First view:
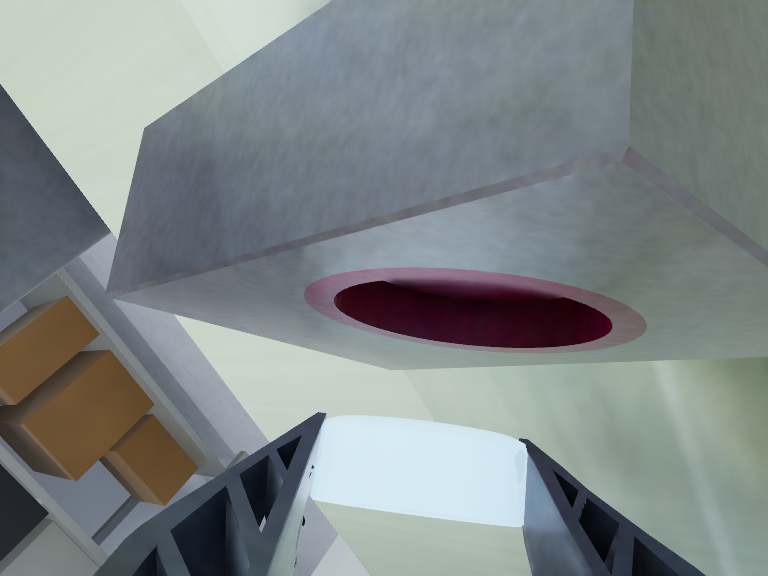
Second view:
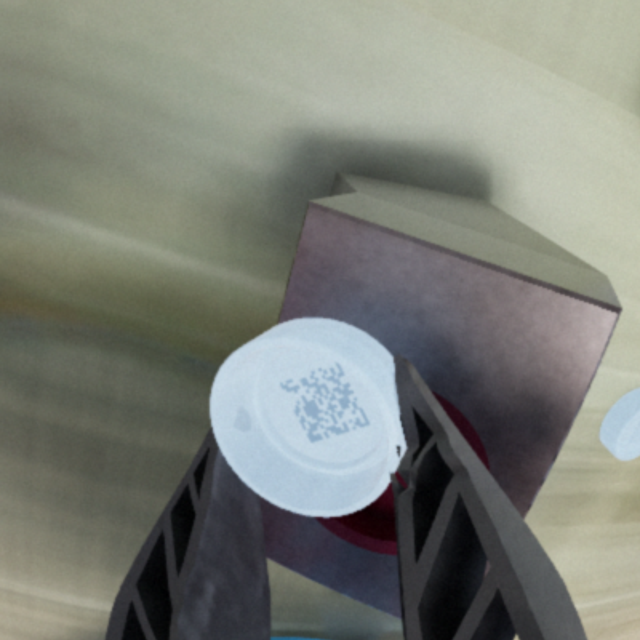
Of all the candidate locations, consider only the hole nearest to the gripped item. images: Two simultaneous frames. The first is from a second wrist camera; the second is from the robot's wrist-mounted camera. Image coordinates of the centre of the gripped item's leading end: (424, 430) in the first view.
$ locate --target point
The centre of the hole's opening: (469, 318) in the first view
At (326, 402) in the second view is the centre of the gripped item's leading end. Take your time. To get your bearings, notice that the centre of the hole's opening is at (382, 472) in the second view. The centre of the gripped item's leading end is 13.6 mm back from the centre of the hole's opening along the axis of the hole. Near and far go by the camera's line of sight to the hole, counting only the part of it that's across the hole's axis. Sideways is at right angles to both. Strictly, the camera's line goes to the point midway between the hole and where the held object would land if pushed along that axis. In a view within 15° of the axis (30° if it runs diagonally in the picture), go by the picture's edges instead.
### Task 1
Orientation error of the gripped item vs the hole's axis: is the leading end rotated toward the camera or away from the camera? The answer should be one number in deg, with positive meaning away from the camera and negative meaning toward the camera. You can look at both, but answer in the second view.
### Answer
-1
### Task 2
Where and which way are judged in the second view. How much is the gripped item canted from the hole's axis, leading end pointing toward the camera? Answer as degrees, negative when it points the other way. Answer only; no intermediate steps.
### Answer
1
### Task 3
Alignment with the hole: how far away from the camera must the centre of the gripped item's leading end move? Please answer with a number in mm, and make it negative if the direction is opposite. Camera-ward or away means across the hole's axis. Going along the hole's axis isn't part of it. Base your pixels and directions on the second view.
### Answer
15
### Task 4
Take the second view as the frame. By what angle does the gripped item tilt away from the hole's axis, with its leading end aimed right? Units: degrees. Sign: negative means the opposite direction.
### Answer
-1
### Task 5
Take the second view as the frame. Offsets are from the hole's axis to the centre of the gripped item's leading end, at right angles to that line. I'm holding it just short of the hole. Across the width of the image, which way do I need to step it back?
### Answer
To the right.
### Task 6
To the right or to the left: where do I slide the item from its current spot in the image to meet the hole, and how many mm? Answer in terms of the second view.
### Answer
To the right, 17 mm
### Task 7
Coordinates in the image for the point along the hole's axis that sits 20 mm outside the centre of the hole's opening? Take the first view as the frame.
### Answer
(454, 473)
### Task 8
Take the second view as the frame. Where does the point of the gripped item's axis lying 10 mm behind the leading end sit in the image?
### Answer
(303, 427)
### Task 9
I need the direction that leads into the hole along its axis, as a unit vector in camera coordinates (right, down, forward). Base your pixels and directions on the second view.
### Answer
[0.36, -0.09, 0.93]
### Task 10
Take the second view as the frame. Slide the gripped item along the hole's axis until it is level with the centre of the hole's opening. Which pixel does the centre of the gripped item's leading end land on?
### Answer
(352, 375)
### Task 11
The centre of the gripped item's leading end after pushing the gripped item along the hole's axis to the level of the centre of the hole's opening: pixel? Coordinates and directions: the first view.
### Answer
(433, 345)
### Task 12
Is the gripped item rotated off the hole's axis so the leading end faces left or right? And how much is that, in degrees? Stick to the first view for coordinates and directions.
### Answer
0 degrees
